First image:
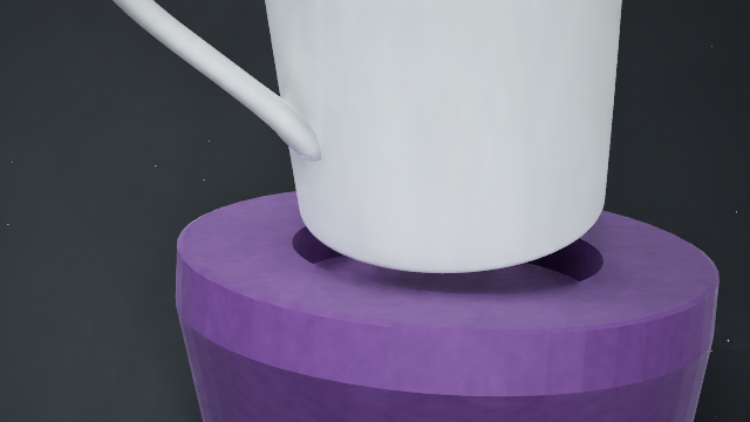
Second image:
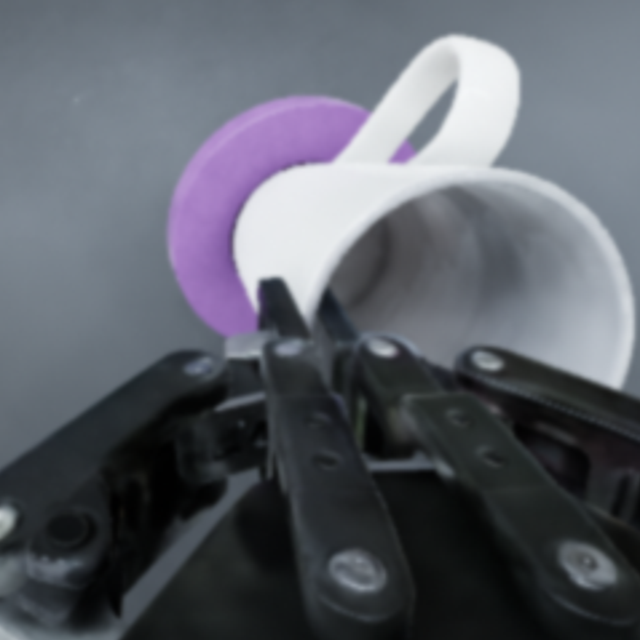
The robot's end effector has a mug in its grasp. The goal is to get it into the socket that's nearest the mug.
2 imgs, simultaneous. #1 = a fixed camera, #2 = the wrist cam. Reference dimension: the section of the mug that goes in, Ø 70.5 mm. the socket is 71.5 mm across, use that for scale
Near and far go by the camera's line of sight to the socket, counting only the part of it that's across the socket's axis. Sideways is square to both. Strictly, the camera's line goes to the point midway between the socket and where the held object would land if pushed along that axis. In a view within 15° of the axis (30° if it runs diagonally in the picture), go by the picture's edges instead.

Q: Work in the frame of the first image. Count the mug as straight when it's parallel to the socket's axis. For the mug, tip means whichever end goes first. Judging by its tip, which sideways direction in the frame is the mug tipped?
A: Right
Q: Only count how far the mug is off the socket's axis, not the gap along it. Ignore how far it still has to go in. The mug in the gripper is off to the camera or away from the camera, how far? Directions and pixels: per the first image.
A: To the camera, 3.3 mm.
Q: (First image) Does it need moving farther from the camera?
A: Yes.
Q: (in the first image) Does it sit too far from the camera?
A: No.
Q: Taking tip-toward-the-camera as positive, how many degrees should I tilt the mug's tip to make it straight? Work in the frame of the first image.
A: 13 degrees
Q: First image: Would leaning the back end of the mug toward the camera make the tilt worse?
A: Yes
